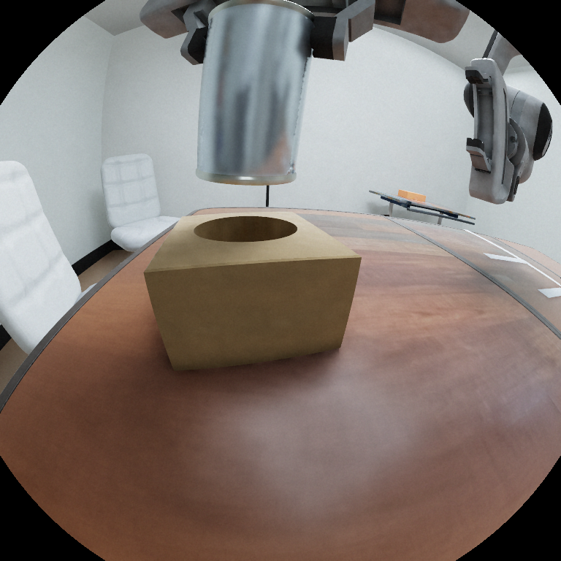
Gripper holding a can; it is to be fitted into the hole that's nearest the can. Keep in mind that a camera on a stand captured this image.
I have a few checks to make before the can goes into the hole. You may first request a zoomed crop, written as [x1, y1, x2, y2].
[60, 0, 400, 340]
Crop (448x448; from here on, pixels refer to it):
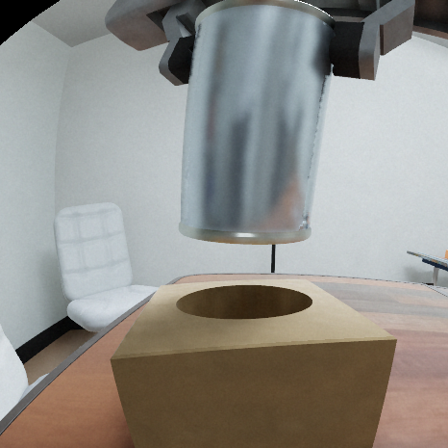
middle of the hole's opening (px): [244, 298]
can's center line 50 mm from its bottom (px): [256, 109]
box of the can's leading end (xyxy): [178, 218, 310, 245]
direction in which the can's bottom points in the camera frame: [-0.11, 0.79, 0.61]
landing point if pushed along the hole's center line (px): [244, 298]
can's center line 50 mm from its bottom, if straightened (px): [249, 114]

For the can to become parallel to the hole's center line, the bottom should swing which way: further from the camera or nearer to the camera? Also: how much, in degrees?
nearer, 11 degrees

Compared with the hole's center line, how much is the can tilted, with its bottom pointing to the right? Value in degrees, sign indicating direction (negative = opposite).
-3

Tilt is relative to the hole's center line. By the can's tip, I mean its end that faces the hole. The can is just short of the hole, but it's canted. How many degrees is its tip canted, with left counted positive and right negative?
+3°

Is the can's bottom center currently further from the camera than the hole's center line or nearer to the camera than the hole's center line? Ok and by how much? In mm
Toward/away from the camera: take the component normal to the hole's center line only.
0 mm
